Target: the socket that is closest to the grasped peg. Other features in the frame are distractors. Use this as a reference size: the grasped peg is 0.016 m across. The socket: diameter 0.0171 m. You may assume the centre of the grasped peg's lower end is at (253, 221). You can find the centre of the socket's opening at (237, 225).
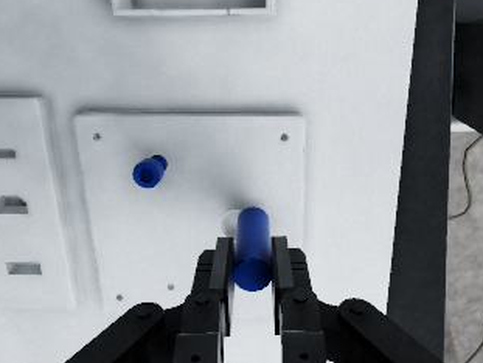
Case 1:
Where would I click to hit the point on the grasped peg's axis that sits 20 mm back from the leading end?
(253, 240)
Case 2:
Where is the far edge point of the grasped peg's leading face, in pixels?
(249, 234)
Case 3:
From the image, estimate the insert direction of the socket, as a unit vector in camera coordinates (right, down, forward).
[0.06, -0.36, 0.93]
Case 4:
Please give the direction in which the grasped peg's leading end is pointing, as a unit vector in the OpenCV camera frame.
[-0.02, -0.41, 0.91]
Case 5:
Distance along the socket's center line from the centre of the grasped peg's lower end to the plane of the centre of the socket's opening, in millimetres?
3.3 mm
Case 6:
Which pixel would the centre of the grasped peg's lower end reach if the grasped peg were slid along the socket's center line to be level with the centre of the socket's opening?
(253, 218)
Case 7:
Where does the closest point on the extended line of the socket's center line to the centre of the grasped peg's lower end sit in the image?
(236, 228)
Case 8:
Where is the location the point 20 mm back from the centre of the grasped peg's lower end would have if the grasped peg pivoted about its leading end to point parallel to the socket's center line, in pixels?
(249, 238)
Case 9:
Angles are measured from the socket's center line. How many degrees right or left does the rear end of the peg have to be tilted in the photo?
5° left.
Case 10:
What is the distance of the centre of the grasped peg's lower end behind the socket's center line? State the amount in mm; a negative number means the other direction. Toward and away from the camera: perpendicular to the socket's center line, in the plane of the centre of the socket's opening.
-5.9
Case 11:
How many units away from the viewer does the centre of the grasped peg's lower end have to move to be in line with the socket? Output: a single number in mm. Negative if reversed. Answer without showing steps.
+5.9
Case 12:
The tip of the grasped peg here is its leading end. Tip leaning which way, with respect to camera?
Toward the camera.
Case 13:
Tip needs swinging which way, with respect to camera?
Away from the camera.
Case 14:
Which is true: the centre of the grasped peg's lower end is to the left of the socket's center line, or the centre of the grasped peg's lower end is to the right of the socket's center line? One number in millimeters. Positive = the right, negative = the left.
+7.4
